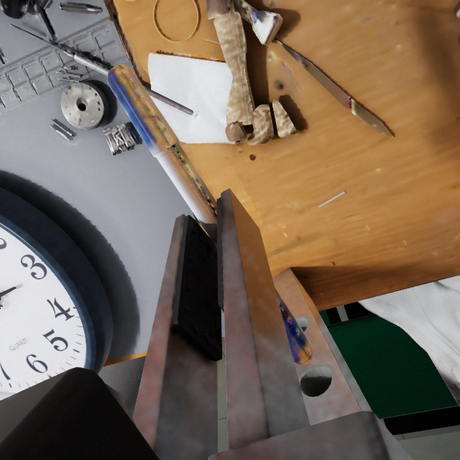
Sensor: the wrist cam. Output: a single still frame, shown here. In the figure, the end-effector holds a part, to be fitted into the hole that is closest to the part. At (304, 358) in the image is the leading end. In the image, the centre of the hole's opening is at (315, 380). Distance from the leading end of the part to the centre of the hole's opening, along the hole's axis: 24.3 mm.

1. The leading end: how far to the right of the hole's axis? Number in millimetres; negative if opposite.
2.2

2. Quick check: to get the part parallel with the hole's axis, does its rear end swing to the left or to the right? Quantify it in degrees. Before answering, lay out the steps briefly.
Leading end at (304, 358)
50 mm back along its center line: (247, 272)
If it were straight, that would be at (242, 275)
The difference has a component of 6.3 px to the right
At about 2.45 px/mm, that's 6.3 / 2.45 = 2.6 mm
Its rear end leans asin(2.6 / 50) = 3° that way, so its leading end points to the left
Final answer: Left, 3 degrees

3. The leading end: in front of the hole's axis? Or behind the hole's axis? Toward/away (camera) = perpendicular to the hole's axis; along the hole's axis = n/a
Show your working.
Leading end at (304, 358), hole at (315, 380)
Gap along the axis ≈ 24.3 mm
Pushed straight in, it lands at (330, 393)
Its miss has a component of 19.2 px toward the viewer
Scale that way ≈ 1.61 px/mm
Offset = 19.2 / 1.61 = 11.9 mm
Final answer: In front
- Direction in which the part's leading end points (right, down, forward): [0.52, 0.81, 0.28]
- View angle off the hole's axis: 47 degrees
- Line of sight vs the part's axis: 50 degrees
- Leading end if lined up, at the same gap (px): (290, 347)
